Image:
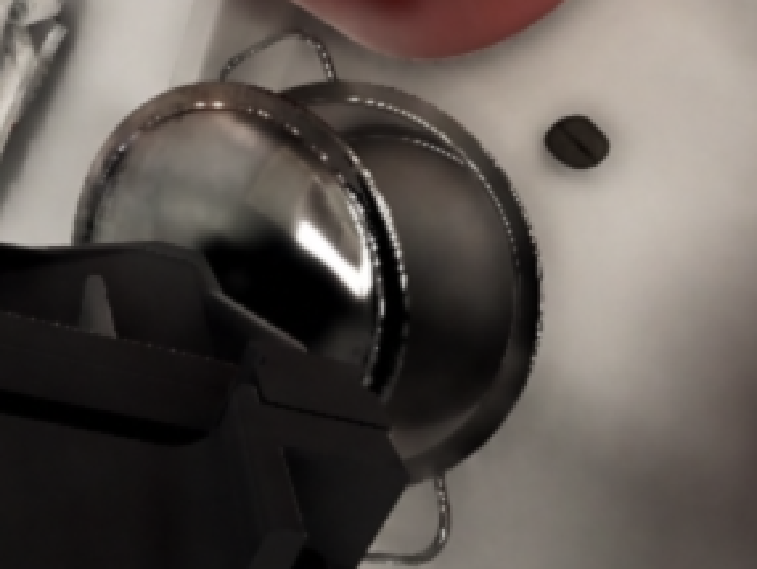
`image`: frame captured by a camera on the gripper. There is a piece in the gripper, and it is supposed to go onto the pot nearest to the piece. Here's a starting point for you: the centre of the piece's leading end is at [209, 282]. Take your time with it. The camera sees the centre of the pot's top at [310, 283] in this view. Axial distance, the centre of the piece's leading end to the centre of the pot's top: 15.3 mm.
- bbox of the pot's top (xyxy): [159, 80, 542, 492]
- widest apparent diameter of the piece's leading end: 354 px
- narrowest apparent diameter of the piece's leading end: 285 px
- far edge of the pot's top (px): [159, 300]
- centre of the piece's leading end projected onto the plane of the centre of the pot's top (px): [243, 279]
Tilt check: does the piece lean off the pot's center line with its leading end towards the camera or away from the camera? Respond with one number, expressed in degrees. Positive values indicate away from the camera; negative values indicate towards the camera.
0
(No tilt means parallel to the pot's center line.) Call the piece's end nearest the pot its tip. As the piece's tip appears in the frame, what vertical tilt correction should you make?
Tip tilted down
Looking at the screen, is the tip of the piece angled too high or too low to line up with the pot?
Too high
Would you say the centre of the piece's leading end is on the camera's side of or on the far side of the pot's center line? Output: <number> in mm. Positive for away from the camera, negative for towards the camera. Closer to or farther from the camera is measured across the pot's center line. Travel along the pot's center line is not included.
19.1
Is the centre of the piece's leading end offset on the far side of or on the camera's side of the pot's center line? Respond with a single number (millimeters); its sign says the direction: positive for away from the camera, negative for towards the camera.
19.1
